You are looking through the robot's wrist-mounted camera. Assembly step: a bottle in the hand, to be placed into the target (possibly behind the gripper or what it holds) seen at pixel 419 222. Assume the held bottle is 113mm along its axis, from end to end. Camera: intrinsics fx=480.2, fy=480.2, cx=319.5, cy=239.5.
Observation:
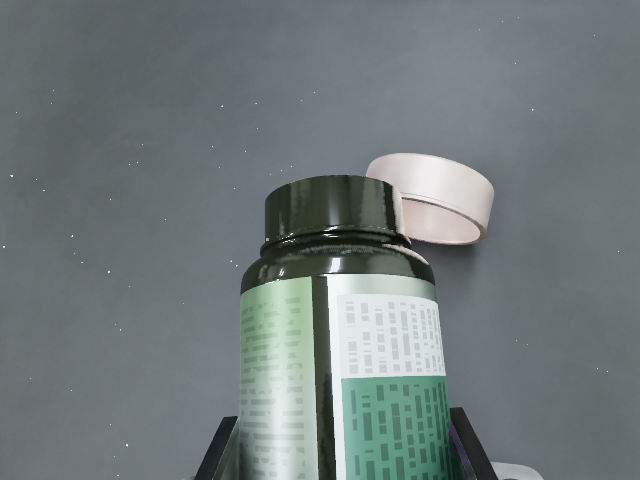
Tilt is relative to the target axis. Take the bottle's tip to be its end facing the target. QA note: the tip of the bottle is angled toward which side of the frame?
Left
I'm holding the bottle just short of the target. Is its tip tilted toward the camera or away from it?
Away from the camera.
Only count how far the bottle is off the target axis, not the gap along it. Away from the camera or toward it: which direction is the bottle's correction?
Away from the camera.
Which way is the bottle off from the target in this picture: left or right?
left
